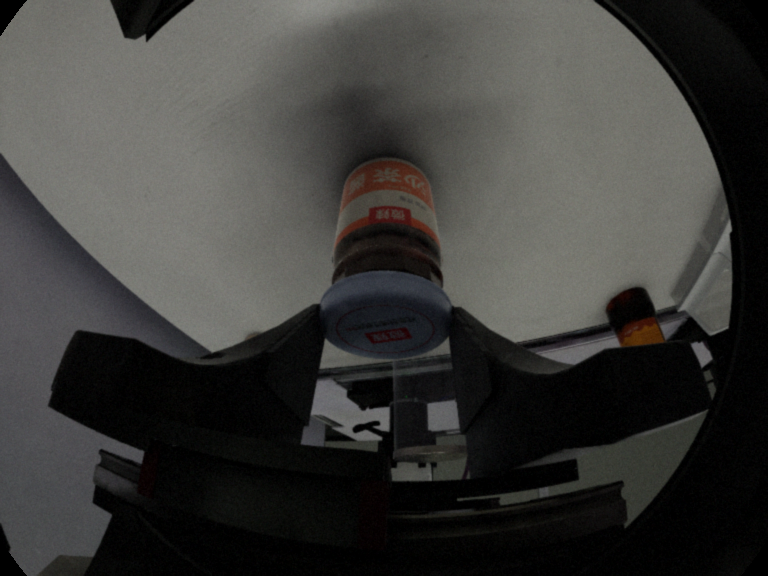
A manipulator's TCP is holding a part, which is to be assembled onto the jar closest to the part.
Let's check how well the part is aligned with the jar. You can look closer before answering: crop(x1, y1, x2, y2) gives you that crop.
crop(270, 180, 520, 430)
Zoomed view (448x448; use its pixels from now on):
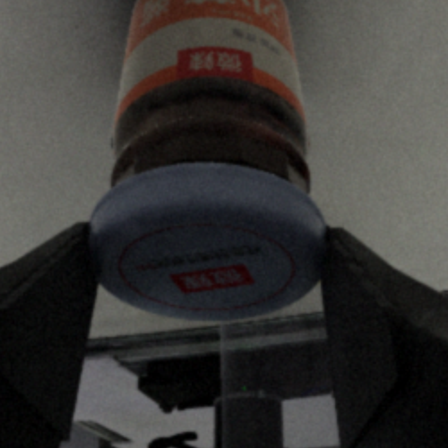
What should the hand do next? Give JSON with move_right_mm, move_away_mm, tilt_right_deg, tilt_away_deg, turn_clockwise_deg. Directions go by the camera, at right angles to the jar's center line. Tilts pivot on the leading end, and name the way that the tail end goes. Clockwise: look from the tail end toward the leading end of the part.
{"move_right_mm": 0.8, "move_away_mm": 5.9, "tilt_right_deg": 1, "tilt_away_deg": 0, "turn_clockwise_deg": 0}
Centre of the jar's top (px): (210, 221)
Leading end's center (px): (207, 237)
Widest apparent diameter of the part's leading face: 235 px
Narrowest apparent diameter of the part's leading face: 129 px
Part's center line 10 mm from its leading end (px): (206, 270)
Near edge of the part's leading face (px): (207, 161)
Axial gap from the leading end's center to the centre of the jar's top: 9.1 mm
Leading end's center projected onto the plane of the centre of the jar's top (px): (207, 209)
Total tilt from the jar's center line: 1.0°
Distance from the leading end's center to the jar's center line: 5.9 mm
